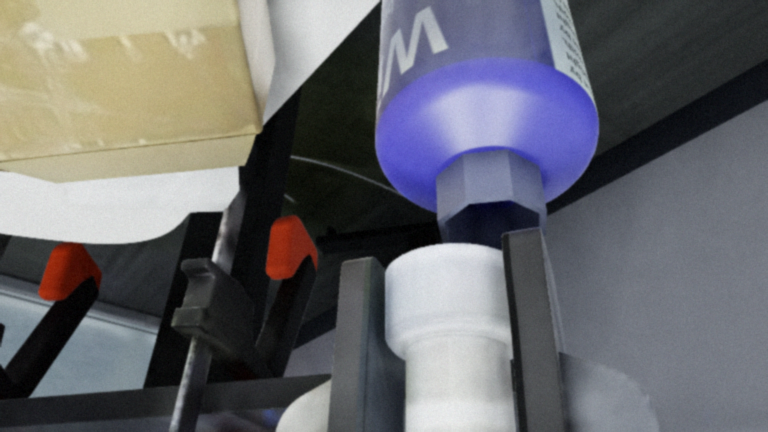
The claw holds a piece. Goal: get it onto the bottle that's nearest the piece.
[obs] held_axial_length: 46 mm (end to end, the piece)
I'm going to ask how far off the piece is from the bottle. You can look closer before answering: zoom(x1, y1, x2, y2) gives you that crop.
zoom(300, 92, 640, 432)
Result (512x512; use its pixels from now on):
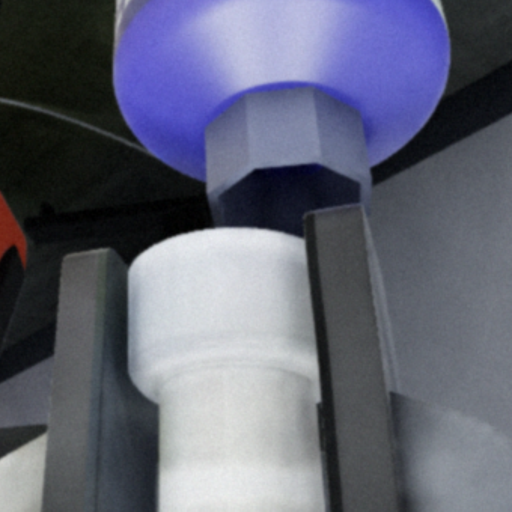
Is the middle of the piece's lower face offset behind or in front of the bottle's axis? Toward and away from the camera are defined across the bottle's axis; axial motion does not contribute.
Behind
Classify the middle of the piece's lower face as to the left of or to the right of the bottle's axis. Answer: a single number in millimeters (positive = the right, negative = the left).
-8.5
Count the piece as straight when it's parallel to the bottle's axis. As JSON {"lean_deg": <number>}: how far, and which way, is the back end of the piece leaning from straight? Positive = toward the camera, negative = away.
{"lean_deg": -2}
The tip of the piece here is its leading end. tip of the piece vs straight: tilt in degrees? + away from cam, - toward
-2°
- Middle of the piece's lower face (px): (231, 278)
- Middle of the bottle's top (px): (289, 206)
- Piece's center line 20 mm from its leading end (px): (237, 421)
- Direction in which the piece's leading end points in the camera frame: [0.03, -0.84, 0.54]
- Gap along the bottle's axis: 8.6 mm
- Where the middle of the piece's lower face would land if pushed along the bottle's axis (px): (229, 226)
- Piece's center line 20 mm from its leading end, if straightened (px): (238, 419)
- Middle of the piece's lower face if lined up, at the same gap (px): (294, 259)
